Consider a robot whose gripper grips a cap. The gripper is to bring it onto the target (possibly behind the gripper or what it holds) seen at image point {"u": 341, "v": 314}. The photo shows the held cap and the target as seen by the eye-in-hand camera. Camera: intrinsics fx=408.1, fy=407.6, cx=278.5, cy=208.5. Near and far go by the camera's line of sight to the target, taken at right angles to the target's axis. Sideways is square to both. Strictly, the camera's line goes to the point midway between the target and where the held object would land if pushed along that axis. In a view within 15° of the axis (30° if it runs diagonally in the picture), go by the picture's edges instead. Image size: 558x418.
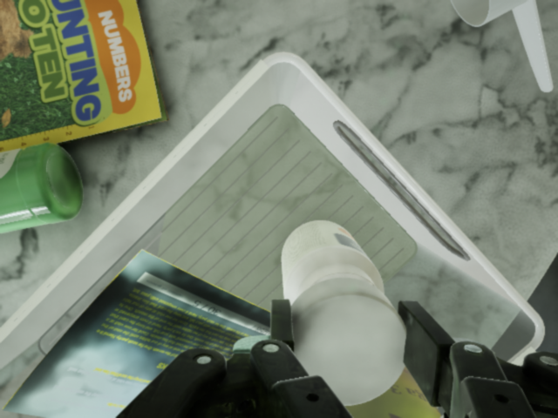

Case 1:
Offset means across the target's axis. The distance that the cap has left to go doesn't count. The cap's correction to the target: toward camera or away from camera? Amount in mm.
Away from camera, 3 mm.
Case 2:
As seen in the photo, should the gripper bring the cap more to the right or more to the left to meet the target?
It should bring it more to the right.
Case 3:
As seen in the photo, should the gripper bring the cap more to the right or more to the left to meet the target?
It should bring it more to the right.
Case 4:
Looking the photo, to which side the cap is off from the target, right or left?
Left
